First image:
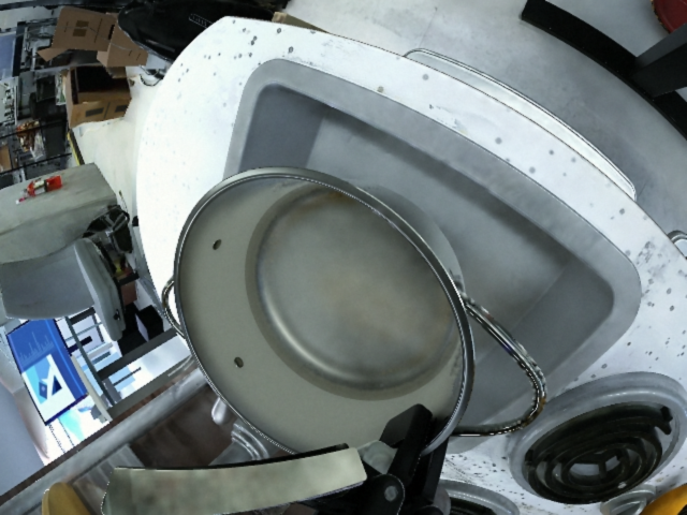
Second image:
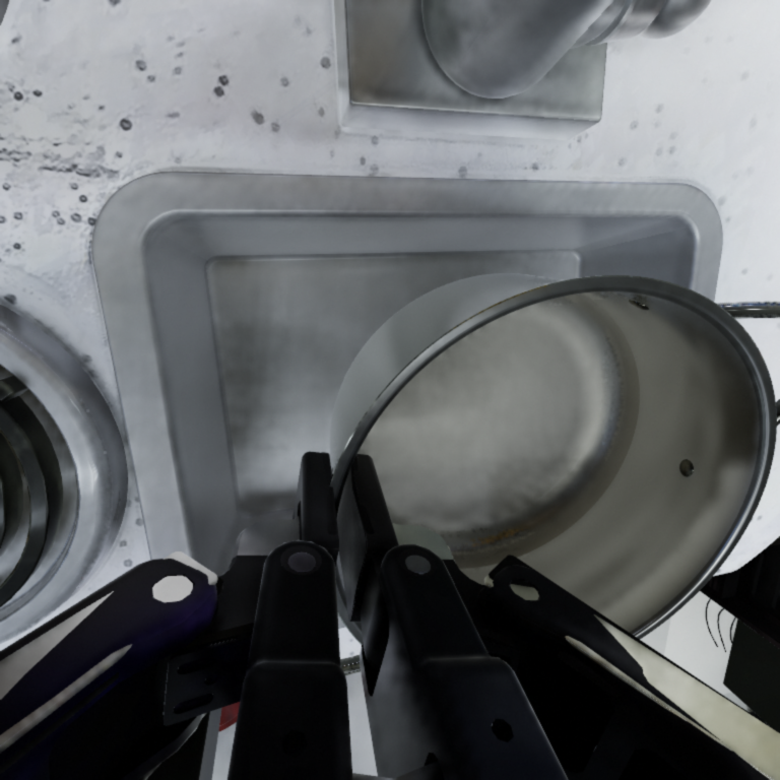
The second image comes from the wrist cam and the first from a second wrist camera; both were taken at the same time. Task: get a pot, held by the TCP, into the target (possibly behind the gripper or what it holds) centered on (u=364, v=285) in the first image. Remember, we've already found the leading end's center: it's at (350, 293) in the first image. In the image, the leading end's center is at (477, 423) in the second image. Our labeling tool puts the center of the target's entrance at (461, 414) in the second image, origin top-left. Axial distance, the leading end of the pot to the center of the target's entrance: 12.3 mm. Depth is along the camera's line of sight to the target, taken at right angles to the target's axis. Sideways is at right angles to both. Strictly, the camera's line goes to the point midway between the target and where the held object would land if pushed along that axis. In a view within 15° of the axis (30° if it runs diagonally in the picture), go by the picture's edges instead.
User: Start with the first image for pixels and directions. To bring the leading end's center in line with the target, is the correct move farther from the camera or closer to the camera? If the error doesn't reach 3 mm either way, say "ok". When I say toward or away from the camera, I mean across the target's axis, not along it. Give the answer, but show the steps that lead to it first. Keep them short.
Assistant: The first image: leading end at (350, 293), target at (364, 285)
The second image: leading end at (477, 423), target at (461, 414)
Let g be the gap along the axis, d the offset away from the first image's camera, and s the offset downward in the first image
s ≈ -1.7 mm
In the first image it looks 7.9 mm out along the axis: 0.61 g + 0.79 d + 0.01 s = 7.9
In the second image it looks 7.1 mm out along the axis: 0.48 g - 0.36 d - 0.8 s = 7.1
Solving: g = 12.3 mm, d = 0.5 mm
Final answer: ok

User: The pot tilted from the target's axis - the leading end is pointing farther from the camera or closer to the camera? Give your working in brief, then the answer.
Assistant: Leading end at (350, 293)
50 mm back along its center line: (300, 340)
If it were straight, that would be at (290, 346)
The difference has a component of 10.4 px closer to the camera
At about 1.43 px/mm, that's 10.4 / 1.43 = 7.3 mm
Its rear end leans asin(7.3 / 50) = 8° that way, so its leading end points farther from the camera
Final answer: Farther
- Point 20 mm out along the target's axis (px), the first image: (346, 302)
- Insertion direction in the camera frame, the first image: [0.51, -0.34, 0.79]
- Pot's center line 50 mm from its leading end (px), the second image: (541, 497)
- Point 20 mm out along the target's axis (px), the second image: (481, 429)
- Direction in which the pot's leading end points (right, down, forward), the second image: [-0.19, -0.37, 0.91]
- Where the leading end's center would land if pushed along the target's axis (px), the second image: (465, 414)
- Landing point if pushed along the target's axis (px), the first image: (361, 284)
